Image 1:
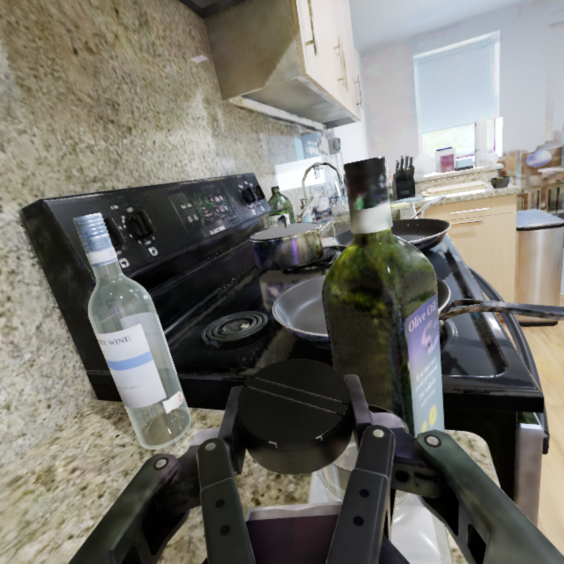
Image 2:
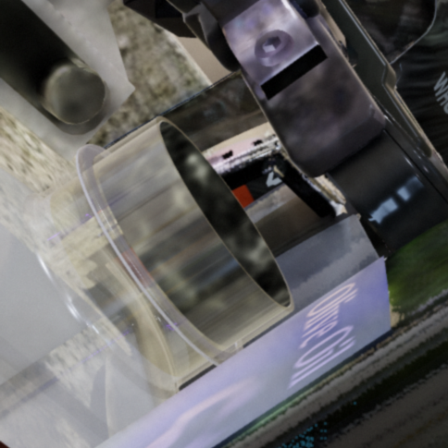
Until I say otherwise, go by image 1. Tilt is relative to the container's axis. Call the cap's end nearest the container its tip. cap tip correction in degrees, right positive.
3

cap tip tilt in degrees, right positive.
-3

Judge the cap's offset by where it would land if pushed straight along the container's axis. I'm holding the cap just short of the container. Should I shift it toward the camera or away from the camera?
I should shift it away from the camera.

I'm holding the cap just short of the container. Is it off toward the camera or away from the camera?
It's off toward the camera.

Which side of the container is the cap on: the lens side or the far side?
the lens side

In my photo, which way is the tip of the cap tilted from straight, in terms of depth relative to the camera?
Away from the camera

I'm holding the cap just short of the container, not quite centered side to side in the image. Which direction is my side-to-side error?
Leftward.
